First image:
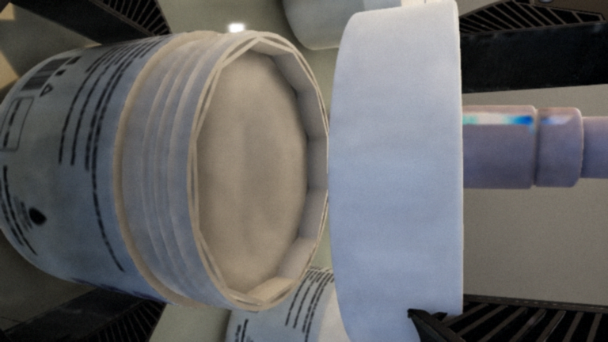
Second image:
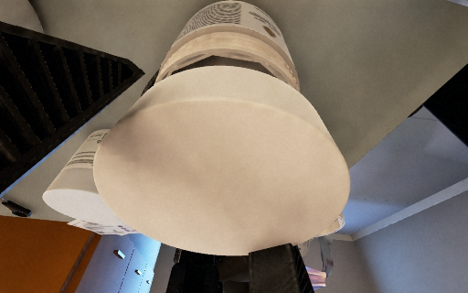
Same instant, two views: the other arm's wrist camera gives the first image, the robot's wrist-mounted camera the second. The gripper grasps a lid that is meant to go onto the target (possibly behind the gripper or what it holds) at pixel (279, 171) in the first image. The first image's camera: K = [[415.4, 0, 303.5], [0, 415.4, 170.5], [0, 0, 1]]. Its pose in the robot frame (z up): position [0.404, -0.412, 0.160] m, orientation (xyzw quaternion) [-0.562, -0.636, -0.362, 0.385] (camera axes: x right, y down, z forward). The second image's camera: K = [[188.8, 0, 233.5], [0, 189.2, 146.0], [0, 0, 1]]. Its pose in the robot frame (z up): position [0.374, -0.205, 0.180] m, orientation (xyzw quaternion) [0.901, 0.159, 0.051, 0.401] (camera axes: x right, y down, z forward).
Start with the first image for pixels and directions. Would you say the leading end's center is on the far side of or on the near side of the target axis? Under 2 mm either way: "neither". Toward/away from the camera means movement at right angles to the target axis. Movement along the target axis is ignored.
neither
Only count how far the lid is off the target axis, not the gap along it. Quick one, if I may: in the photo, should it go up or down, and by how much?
Up, 1.5 mm
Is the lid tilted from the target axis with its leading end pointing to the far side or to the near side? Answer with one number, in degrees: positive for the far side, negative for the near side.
-7
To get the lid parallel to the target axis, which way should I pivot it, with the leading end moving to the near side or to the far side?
far side
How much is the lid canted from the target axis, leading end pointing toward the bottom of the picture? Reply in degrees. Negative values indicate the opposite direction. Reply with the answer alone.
+2
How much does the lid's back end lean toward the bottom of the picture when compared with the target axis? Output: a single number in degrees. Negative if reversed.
-2
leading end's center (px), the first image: (369, 179)
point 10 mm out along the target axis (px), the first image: (305, 172)
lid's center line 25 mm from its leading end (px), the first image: (452, 179)
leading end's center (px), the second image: (225, 164)
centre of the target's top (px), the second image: (226, 125)
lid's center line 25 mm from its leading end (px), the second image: (221, 206)
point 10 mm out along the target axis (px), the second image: (225, 136)
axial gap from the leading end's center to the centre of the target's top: 32.3 mm
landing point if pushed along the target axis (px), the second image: (229, 124)
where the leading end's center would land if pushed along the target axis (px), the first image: (281, 176)
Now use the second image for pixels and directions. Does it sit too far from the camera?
No.
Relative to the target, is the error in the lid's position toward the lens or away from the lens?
Toward the lens
